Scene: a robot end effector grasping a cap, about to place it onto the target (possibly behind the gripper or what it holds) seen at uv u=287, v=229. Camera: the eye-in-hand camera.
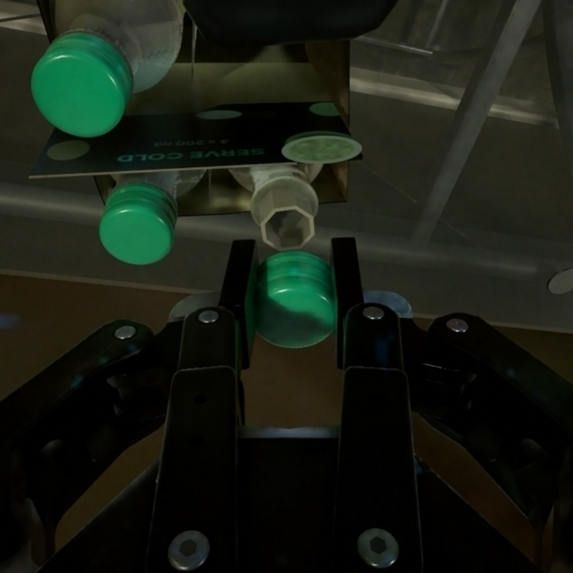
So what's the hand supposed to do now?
Tilt the cap's rear end 6 degrees to the right, pivoting on its leading end. Move the cap 3.1 mm further from the camera. Then slide it straight on.
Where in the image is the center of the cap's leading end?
[293, 282]
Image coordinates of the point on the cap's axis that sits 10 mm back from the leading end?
[293, 305]
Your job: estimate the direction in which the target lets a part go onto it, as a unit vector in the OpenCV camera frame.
[-0.09, -0.66, 0.75]
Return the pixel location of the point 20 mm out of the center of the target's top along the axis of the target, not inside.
[293, 263]
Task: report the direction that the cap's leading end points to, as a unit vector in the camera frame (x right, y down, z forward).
[0.01, -0.66, 0.75]
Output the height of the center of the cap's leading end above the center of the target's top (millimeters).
33.0
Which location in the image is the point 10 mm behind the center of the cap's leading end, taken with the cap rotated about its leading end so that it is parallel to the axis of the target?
[297, 304]
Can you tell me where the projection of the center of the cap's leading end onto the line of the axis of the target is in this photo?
[297, 289]
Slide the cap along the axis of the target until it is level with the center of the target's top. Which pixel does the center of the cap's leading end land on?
[284, 222]
